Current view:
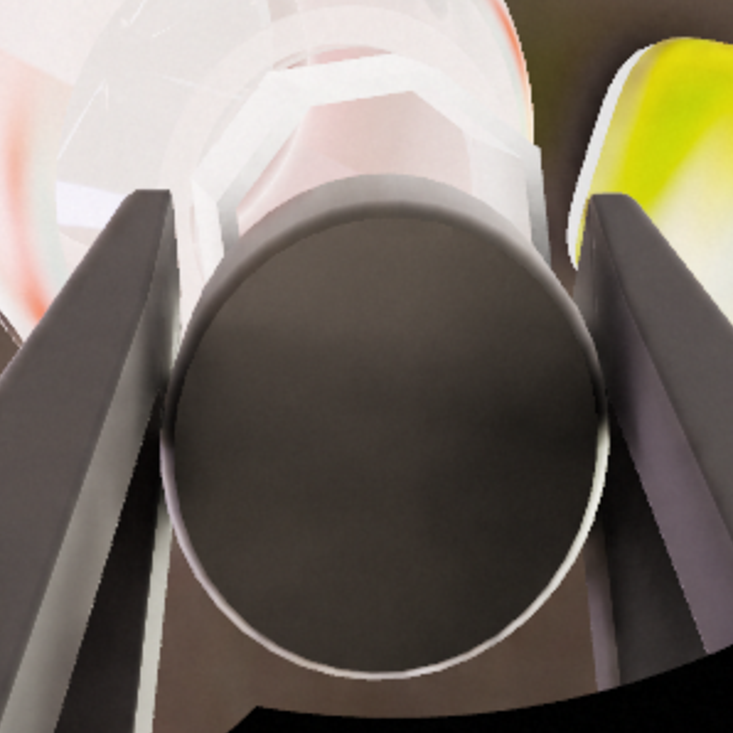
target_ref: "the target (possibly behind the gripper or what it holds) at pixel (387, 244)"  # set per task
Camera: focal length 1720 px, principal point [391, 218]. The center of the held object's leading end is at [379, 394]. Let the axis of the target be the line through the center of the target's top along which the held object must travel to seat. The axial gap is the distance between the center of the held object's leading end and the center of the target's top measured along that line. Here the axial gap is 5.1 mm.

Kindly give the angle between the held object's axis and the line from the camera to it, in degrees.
14
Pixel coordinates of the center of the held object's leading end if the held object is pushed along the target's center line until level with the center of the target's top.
[361, 376]
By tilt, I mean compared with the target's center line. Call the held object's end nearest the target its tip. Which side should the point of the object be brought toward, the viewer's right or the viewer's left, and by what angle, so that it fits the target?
The viewer's left, 13°
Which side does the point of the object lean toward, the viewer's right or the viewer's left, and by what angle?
The viewer's right, 13°
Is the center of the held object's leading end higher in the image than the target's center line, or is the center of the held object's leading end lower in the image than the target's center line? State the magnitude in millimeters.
10.3 mm lower
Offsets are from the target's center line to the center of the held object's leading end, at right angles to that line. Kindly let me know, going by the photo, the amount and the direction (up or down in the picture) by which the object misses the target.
Down, 10.3 mm
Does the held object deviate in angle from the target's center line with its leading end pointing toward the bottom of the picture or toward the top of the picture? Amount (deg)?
3° down
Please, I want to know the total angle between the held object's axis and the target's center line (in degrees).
13
